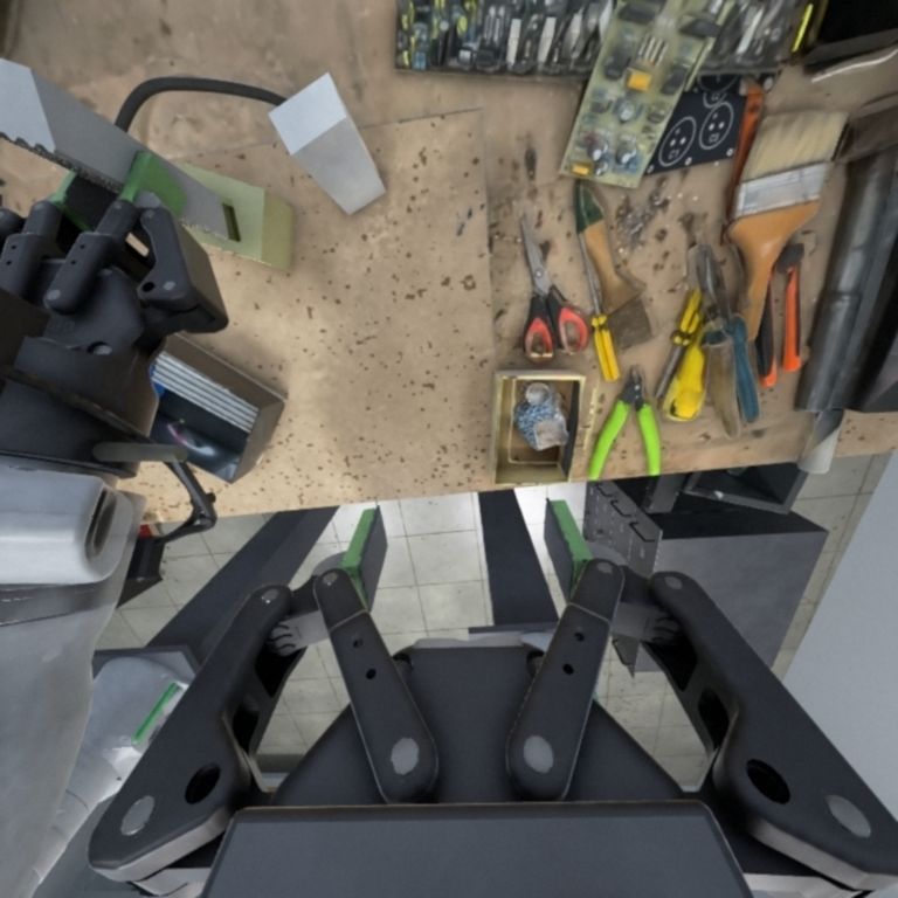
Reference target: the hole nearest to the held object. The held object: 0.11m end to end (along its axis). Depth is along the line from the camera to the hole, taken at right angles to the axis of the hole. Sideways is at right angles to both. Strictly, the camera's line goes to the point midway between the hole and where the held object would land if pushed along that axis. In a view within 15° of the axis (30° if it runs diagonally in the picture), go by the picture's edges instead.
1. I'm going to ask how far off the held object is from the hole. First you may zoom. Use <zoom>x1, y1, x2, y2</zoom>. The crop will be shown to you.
<zoom>0, 50, 340, 390</zoom>
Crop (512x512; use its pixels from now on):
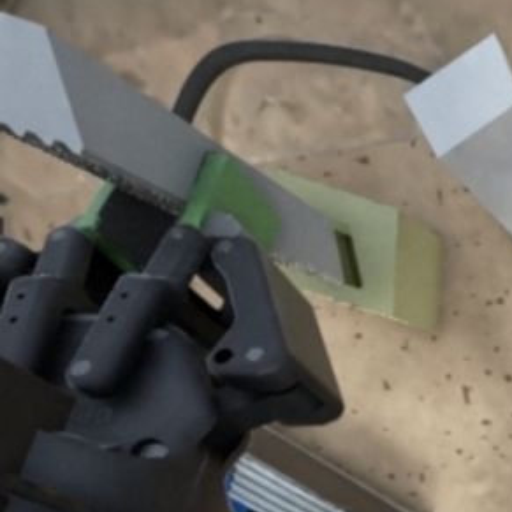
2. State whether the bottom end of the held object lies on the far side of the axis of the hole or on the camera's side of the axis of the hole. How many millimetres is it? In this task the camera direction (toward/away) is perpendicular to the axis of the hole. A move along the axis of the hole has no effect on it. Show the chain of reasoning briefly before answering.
Leading end at [309, 244], hole at [328, 249]
Gap along the axis ≈ 19.5 mm
Pushed straight in, it lands at [336, 256]
Its miss has a component of 9.5 px towards the camera
Scale that way ≈ 2.07 px/mm
Offset = 9.5 / 2.07 = 4.6 mm
=> 4.6 mm to the camera's side
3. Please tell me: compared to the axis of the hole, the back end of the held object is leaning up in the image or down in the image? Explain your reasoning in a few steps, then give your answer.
Leading end at [309, 244]
50 mm back along its center line: [214, 191]
If it were straight, that would be at [215, 202]
The difference has a component of 10.3 px up in the image
At about 2.87 px/mm, that's 10.3 / 2.87 = 3.6 mm
Its back end leans asin(3.6 / 50) = 4° that way, so its leading end points down in the image
=> up
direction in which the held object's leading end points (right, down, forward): [0.01, -0.30, 0.96]
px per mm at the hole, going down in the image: 2.1
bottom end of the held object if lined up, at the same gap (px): [300, 236]
